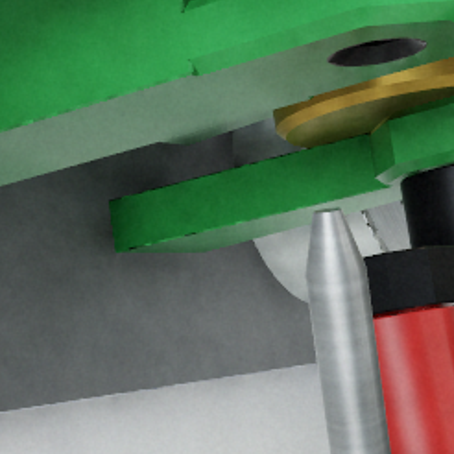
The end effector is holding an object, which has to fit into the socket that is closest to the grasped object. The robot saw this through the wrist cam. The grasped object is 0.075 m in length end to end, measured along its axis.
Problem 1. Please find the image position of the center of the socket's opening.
[377, 52]
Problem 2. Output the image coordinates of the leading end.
[327, 210]
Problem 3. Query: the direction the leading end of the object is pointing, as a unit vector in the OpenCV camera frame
[-0.13, -0.99, -0.10]
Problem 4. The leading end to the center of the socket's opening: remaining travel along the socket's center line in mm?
16.5 mm
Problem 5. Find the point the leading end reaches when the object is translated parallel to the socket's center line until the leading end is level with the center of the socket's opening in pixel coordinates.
[301, 47]
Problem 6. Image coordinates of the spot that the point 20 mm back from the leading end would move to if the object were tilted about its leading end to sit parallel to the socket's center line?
[359, 418]
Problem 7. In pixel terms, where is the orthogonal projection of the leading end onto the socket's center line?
[402, 206]
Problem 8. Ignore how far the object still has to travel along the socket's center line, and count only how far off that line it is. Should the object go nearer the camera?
No
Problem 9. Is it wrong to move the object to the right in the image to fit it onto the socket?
No
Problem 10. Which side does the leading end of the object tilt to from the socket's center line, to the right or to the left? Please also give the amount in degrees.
Right, 1.5°
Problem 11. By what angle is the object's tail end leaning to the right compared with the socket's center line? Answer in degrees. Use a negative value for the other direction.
-1.5
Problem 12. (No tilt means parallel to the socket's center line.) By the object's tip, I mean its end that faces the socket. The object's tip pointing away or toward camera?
toward
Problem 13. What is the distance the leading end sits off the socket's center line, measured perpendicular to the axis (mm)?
10.1 mm
